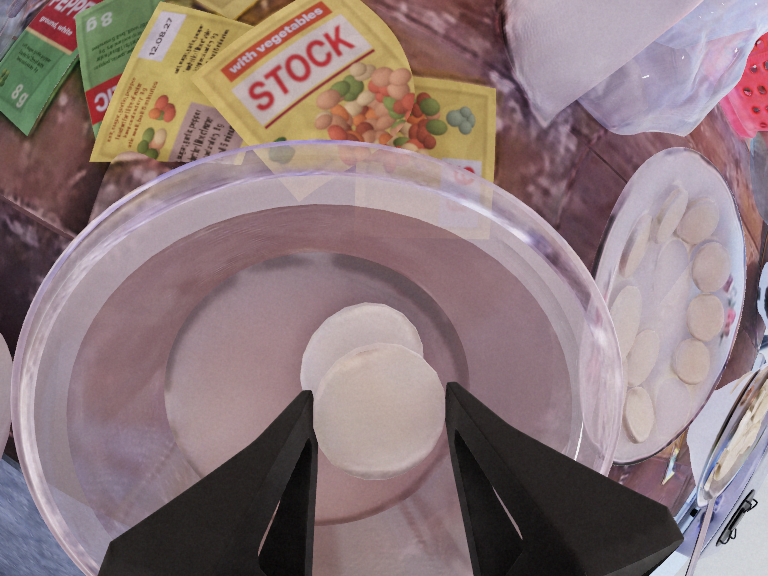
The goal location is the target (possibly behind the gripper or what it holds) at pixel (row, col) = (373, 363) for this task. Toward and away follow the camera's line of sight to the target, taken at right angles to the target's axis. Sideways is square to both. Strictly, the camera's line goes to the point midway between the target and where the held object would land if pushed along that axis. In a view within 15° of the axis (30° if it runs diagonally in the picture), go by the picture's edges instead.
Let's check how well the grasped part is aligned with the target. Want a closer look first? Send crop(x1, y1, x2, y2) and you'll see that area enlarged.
crop(220, 276, 520, 576)
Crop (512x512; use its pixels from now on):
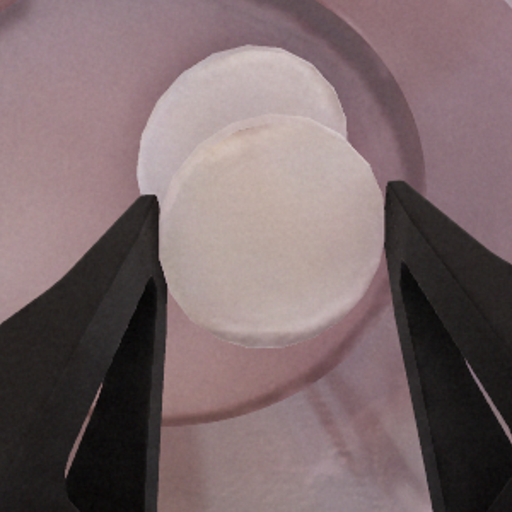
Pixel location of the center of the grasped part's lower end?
(273, 234)
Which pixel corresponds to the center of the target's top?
(245, 165)
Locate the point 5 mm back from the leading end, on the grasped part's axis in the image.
(279, 247)
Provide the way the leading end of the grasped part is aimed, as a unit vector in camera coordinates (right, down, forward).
[-0.22, -0.15, 0.96]
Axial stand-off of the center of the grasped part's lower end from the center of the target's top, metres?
0.026 m
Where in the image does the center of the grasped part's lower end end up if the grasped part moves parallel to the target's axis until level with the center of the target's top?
(248, 178)
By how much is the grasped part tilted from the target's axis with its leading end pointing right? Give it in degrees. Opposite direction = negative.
0
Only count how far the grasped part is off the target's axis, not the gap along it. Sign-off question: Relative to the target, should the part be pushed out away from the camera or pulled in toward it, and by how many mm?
In toward the camera, 3 mm
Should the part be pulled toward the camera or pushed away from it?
pulled
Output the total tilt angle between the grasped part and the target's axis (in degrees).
1°
